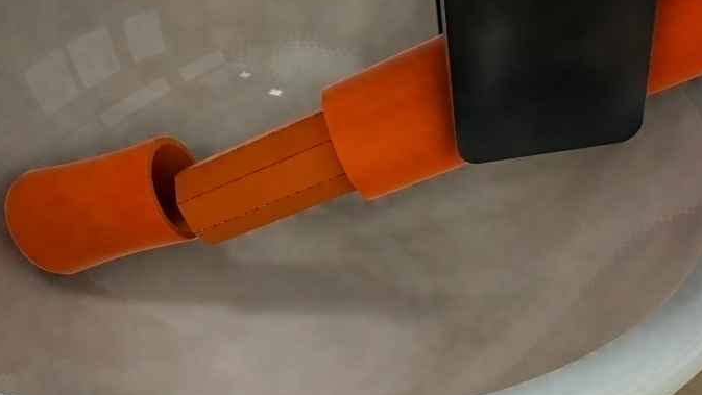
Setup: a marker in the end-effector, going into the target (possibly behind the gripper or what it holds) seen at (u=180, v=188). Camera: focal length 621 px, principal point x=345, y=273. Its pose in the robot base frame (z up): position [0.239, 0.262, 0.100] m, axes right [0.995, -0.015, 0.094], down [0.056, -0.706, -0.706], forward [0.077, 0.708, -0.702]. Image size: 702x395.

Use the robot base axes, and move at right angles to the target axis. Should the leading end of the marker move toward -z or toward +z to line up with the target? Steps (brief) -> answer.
Move toward the bottom of the picture ≈ -3.7 mm, along [0.32, -0.55, -0.77]
Move away from the viewer ≈ 1.1 mm, along [0.33, 0.83, -0.45]
z: -3.7 × -0.77 + 1.1 × -0.45 = 2.4 mm
So: +z
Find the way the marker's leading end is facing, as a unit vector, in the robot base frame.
[-0.85, 0.02, -0.52]
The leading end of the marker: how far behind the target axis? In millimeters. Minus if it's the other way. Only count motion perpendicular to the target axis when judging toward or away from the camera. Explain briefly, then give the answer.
Leading end at x=200, y=206, target at x=180, y=188
Gap along the axis ≈ 3.2 mm
Pushed straight in, it lands at x=183, y=210
Its miss has a component of 3.5 px toward the viewer
Scale that way ≈ 3.24 px/mm
Offset = 3.5 / 3.24 = 1.1 mm
So: -1.1
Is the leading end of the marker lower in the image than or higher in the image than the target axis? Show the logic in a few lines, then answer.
Leading end at x=200, y=206, target at x=180, y=188
Gap along the axis ≈ 3.2 mm
Pushed straight in, it lands at x=183, y=210
Its miss has a component of 22.6 px toward the bottom of the picture
Scale that way ≈ 6.16 px/mm
Offset = 22.6 / 6.16 = 3.7 mm
So: lower
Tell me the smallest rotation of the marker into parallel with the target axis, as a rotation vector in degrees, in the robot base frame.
[3, 5, -4]
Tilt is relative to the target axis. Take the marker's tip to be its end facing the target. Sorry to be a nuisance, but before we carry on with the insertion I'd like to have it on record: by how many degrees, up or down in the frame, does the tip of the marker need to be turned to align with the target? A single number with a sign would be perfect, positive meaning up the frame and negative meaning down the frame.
+7°
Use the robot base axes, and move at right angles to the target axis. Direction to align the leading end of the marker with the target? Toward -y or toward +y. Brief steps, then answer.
Move toward the bottom of the picture ≈ -3.7 mm, along [0.32, -0.55, -0.77]
Move away from the viewer ≈ 1.1 mm, along [0.33, 0.83, -0.45]
y: -3.7 × -0.55 + 1.1 × 0.83 = 2.9 mm
So: +y
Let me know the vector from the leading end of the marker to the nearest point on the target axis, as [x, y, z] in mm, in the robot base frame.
[-0.8, 2.9, 2.3]
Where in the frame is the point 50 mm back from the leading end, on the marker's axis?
x=499, y=81
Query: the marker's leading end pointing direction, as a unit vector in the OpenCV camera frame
[-0.90, 0.31, 0.31]
